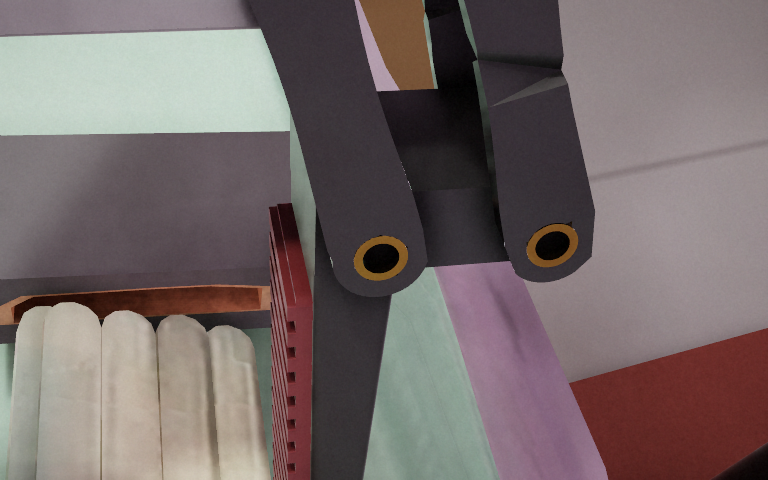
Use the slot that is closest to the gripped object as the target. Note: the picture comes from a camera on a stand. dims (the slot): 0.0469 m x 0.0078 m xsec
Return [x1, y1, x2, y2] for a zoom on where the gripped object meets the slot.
[0, 100, 380, 480]
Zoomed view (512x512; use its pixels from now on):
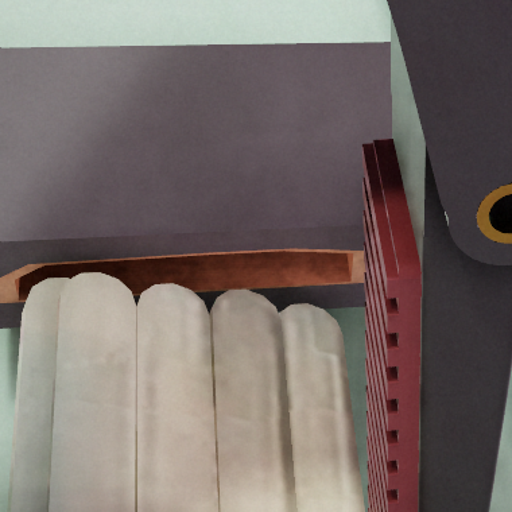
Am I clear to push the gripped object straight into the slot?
Not yet. Roll the gripped object 17.1° counterclockwise, as seen from its tail end. Then slide it straight in.
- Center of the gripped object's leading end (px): (190, 292)
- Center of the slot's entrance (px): (188, 273)
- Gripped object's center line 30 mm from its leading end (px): (196, 472)
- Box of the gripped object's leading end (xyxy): [43, 266, 325, 321]
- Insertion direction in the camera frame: [-0.19, -0.72, 0.66]
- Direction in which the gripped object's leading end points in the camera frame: [-0.18, -0.71, 0.68]
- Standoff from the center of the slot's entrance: 3.0 mm
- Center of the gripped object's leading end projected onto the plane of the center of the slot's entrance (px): (190, 276)
